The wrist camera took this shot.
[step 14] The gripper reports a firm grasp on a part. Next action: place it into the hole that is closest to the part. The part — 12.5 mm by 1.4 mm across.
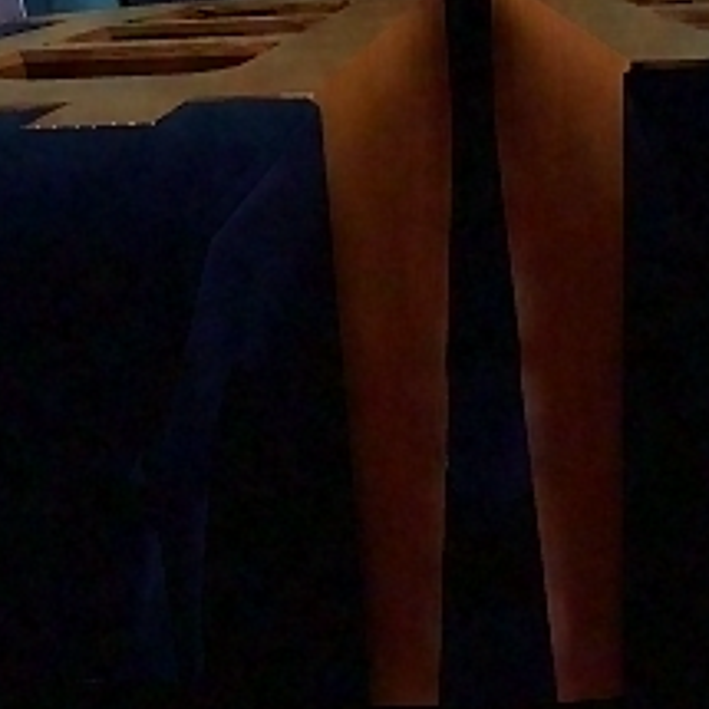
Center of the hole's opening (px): [515, 566]
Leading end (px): [510, 494]
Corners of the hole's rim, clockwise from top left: [431, 534], [596, 528], [602, 600], [432, 606]
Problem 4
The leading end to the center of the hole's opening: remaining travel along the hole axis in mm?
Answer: Unclear when looking along the axis: probably 0 to 13 mm. A side view would settle it.
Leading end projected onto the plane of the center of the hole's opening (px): [510, 512]
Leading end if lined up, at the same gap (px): [516, 552]
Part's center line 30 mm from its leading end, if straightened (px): [510, 428]
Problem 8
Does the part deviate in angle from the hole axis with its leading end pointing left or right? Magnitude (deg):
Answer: Right, 1°
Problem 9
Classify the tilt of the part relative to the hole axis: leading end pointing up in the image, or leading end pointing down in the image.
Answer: Down
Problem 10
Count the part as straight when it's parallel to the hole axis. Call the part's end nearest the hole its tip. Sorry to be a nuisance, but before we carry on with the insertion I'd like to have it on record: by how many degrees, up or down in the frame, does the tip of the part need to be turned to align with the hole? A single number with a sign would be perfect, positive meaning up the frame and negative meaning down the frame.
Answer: +27°
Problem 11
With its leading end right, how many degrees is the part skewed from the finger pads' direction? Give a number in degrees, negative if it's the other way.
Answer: 0
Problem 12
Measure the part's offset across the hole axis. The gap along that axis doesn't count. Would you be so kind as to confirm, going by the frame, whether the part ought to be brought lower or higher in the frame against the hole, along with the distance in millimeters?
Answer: Lower, 4.9 mm
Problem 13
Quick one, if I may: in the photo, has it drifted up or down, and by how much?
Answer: Up, 4.9 mm
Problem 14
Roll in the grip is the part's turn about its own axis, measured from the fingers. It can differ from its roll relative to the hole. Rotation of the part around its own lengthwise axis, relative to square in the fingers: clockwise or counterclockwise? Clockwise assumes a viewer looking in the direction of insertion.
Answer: Counterclockwise
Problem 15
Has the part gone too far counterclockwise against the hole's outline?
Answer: Yes
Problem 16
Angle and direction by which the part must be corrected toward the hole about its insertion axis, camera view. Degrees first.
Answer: 14° clockwise
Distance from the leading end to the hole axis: 4.9 mm
